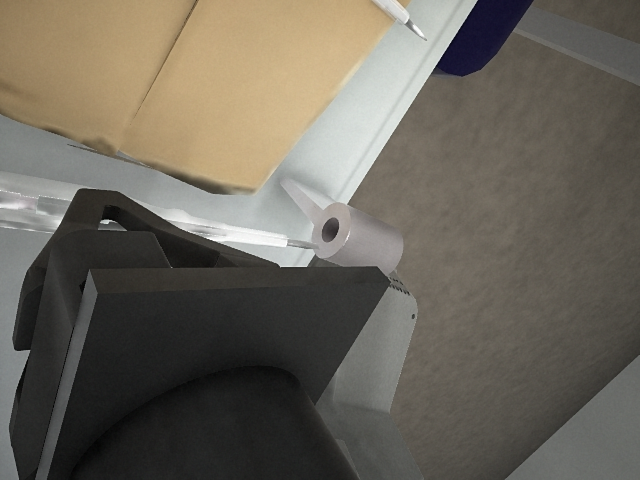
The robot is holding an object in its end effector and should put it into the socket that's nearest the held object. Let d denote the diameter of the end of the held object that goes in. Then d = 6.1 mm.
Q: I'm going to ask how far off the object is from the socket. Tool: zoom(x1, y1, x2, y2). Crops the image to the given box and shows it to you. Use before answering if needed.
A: zoom(230, 200, 360, 330)
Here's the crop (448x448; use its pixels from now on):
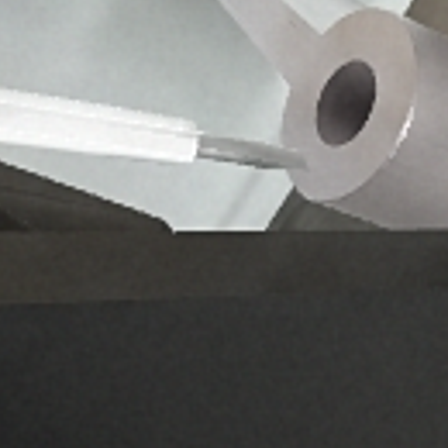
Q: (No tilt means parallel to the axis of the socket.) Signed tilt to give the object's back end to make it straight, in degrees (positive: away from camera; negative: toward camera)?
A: -5°
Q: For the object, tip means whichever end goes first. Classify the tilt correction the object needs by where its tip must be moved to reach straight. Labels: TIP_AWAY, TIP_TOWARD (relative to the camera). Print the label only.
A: TIP_AWAY
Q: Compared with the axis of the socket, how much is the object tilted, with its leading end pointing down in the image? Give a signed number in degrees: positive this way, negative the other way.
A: -11
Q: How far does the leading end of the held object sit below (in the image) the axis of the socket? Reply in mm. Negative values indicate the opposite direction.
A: 9.1
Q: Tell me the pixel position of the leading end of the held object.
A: (302, 160)
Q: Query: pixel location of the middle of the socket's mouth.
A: (345, 103)
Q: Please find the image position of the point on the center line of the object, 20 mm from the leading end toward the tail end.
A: (164, 140)
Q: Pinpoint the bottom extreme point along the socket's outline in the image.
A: (328, 145)
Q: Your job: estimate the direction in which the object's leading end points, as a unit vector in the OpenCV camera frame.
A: [0.86, 0.13, 0.49]
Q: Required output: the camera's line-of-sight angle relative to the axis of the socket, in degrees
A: 54
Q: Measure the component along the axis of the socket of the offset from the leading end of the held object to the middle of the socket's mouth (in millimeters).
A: 4.5
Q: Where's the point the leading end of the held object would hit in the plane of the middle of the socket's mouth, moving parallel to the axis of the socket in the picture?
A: (328, 170)
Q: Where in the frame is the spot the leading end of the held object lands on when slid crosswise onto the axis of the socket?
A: (319, 92)
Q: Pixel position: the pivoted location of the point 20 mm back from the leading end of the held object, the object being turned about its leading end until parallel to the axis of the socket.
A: (179, 113)
